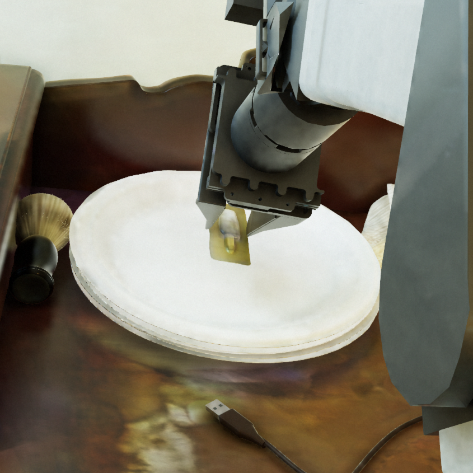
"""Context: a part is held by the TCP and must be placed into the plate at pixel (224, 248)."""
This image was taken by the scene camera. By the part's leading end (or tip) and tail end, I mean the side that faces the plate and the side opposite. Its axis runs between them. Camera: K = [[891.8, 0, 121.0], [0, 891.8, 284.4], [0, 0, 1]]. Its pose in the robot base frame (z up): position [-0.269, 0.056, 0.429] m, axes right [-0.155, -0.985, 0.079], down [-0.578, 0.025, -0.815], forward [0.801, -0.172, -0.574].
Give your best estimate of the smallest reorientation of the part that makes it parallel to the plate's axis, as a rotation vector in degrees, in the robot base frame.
[-5, 9, 0]
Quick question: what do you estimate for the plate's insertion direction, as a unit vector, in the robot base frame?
[0.00, 0.00, -1.00]
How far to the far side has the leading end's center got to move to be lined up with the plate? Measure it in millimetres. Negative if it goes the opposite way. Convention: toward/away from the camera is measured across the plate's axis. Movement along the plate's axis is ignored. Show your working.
Leading end at (227, 232), plate at (224, 248)
Gap along the axis ≈ 26.0 mm
Pushed straight in, it lands at (222, 259)
Its miss has a component of 11.4 px to the near side
Scale that way ≈ 0.65 px/mm
Offset = 11.4 / 0.65 = 17.5 mm
Final answer: 17.5
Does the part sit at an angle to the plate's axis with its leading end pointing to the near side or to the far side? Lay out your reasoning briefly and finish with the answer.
Leading end at (227, 232)
10 mm back along its center line: (230, 222)
If it were straight, that would be at (228, 221)
The difference has a component of 0.8 px to the near side
At about 0.64 px/mm, that's 0.8 / 0.64 = 1.2 mm
Its tail end leans asin(1.2 / 10) = 7° that way, so its leading end points to the far side
Final answer: Far side
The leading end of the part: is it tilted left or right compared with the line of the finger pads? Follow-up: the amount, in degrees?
Can't tell exactly from this view: somewhere between 21° left and 15° right. I'd look again from closer, or from another side.
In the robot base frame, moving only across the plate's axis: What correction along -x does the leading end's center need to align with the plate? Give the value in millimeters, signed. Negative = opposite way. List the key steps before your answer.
Move right ≈ -0.1 mm, along [-0.33, -0.94, 0.00]
Move to the far side ≈ 17.5 mm, along [0.94, -0.33, 0.00]
x: -0.1 × -0.33 + 17.5 × 0.94 = 16.5 mm
Final answer: -16.5
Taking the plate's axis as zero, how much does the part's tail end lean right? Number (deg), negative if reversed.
8
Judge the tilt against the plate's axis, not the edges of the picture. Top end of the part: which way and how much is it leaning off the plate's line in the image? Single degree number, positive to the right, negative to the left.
8°
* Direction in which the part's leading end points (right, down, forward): [-0.19, 0.71, 0.68]
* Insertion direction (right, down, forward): [-0.08, 0.82, 0.57]
